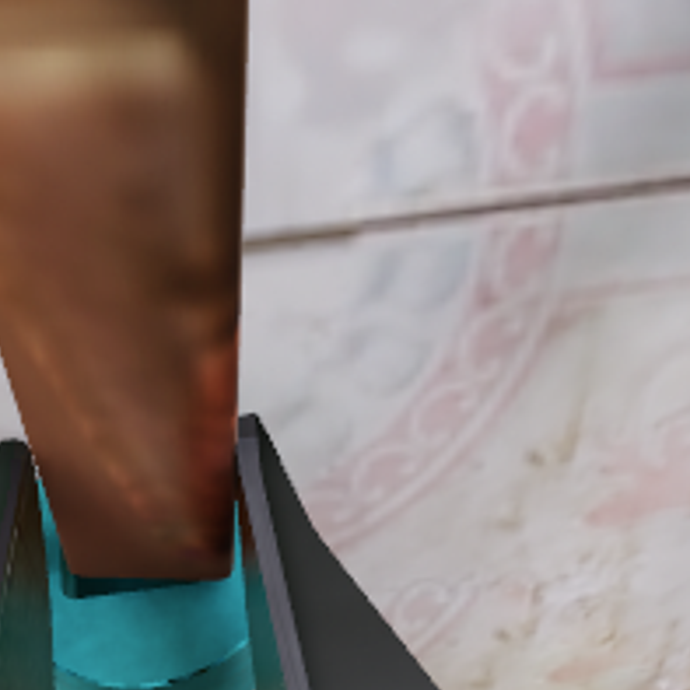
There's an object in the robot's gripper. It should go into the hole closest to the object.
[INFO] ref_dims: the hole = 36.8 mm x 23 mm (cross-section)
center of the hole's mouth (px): x=142, y=543
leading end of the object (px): x=153, y=533
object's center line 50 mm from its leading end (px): x=133, y=384
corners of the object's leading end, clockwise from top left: x=80, y=489, x=235, y=493, x=233, y=581, x=65, y=575
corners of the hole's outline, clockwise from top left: x=60, y=511, x=216, y=491, x=231, y=578, x=61, y=601
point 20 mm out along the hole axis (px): x=134, y=493
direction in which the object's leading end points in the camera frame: [0.01, 0.63, 0.78]
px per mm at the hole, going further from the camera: 3.8
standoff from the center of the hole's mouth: 3 mm
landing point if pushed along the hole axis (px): x=154, y=540
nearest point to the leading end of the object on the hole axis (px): x=141, y=536
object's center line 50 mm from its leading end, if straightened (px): x=131, y=378
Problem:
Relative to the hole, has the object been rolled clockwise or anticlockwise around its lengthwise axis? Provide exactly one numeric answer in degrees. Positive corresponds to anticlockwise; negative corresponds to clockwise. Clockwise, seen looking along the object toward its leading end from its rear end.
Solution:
-10
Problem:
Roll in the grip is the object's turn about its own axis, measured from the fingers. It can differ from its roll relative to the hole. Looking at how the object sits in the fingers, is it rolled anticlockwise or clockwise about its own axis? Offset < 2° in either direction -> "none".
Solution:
clockwise
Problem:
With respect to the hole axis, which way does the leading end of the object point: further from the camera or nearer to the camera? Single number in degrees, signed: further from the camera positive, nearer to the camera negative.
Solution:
1
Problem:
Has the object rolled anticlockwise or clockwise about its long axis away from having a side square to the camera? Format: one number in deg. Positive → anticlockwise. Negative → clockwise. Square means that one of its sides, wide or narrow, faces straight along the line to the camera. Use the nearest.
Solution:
-12
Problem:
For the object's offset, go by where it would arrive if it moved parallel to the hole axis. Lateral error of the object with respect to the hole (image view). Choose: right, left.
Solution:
Right
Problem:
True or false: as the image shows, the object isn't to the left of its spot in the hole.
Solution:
True
